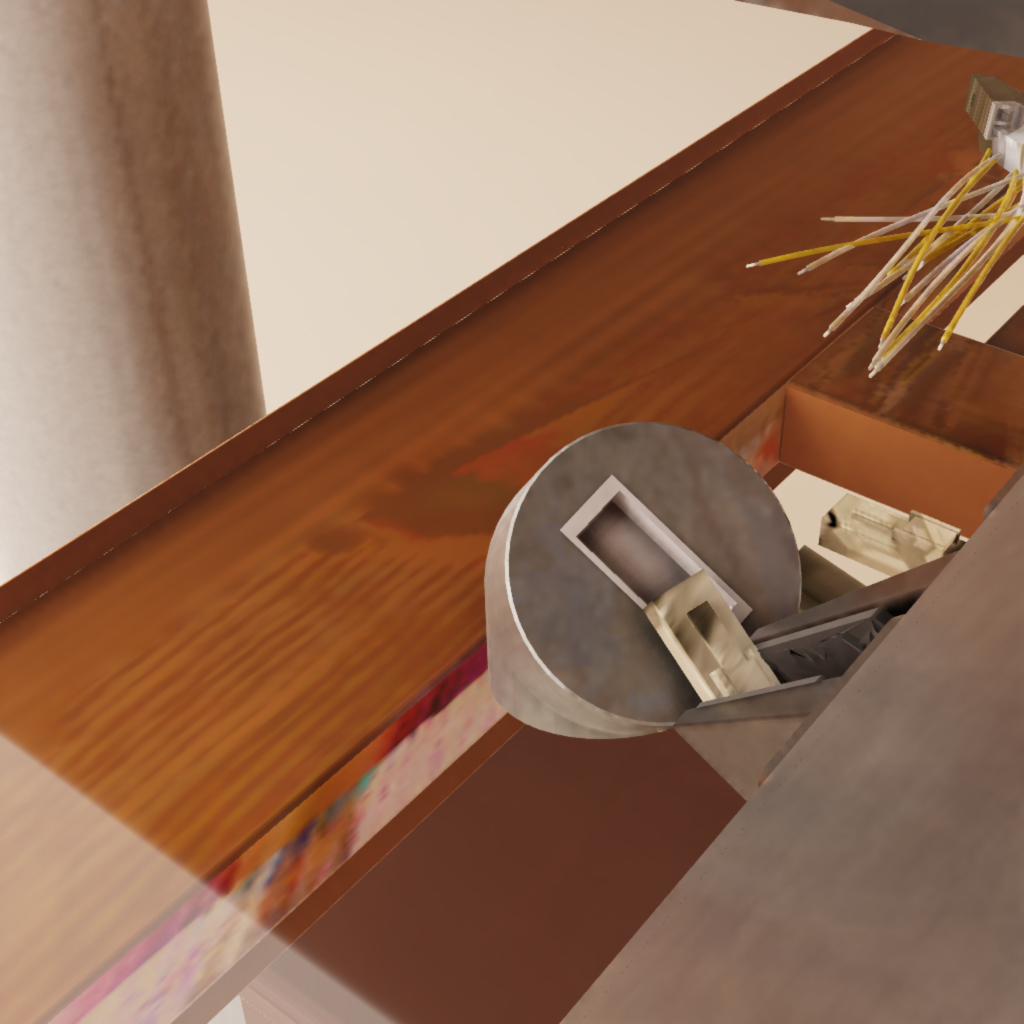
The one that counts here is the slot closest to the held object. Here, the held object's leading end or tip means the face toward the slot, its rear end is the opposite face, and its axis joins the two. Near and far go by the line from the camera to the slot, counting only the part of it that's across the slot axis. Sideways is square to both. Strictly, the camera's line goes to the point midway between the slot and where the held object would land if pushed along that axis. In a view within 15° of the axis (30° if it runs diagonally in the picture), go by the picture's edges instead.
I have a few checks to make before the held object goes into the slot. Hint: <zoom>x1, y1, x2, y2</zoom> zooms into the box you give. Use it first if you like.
<zoom>450, 410, 980, 940</zoom>
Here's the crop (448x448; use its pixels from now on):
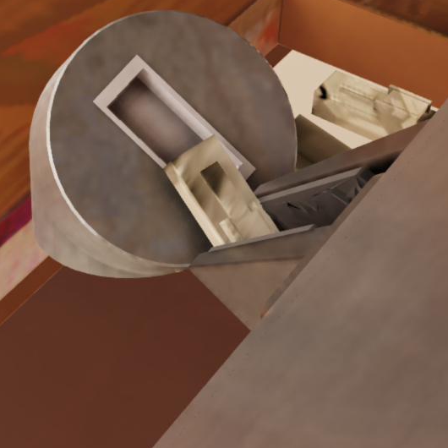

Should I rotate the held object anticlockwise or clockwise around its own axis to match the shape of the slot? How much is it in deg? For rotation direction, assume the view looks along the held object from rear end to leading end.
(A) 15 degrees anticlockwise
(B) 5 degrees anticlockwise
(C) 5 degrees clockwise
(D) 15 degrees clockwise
A

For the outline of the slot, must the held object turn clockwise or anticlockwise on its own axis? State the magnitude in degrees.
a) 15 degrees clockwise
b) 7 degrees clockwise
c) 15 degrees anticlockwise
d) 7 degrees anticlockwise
c

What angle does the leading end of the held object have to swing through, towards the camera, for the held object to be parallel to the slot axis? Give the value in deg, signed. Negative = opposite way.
2

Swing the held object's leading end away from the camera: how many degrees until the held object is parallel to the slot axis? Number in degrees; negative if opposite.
-2

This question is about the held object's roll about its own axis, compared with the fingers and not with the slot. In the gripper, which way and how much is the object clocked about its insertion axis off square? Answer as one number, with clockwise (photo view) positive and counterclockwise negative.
15°

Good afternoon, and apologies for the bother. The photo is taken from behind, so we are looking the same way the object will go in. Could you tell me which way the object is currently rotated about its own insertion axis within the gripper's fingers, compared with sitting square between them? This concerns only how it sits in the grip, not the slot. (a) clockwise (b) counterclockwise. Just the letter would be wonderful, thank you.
a

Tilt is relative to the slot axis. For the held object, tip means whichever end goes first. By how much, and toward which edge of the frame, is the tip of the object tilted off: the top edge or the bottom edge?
5° toward the bottom edge

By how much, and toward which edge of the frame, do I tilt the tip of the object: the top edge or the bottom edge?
5° toward the top edge
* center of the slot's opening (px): x=175, y=135
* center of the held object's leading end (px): x=221, y=213
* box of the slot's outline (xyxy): [106, 67, 242, 203]
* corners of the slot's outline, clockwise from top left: x=143, y=67, x=242, y=163, x=207, y=203, x=106, y=107
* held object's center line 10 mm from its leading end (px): x=235, y=203
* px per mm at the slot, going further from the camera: 4.5
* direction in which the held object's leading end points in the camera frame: [-0.14, 0.27, 0.95]
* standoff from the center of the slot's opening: 6.5 mm
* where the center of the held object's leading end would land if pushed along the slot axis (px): x=211, y=216
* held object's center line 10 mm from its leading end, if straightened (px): x=238, y=206
